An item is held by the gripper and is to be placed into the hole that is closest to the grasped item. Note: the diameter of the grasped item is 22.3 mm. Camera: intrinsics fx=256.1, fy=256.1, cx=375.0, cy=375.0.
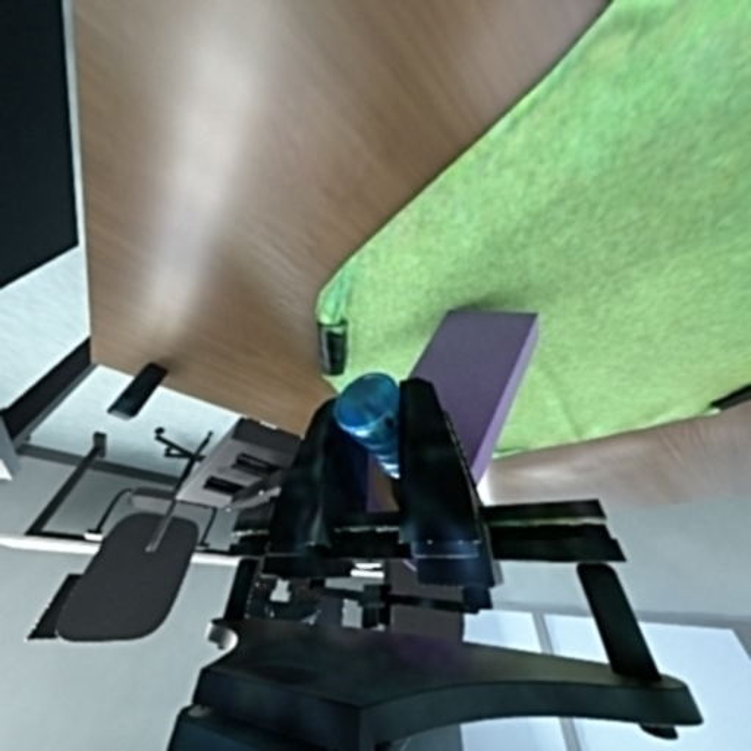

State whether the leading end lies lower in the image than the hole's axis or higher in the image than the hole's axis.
Higher
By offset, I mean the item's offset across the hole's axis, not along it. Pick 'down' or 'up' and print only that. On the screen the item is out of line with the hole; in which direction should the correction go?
down
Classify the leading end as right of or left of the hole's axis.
Right
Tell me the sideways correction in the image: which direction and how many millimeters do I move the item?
Left, 1.8 mm
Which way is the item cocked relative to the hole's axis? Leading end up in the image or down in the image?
Down
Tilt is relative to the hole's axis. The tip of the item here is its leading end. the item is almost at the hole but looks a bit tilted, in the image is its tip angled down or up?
its tip is angled down.
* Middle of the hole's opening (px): (409, 474)
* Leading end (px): (403, 449)
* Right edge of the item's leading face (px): (430, 444)
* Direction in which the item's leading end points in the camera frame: [0.42, 0.65, 0.63]
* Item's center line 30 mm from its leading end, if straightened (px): (370, 412)
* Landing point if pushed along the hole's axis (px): (412, 459)
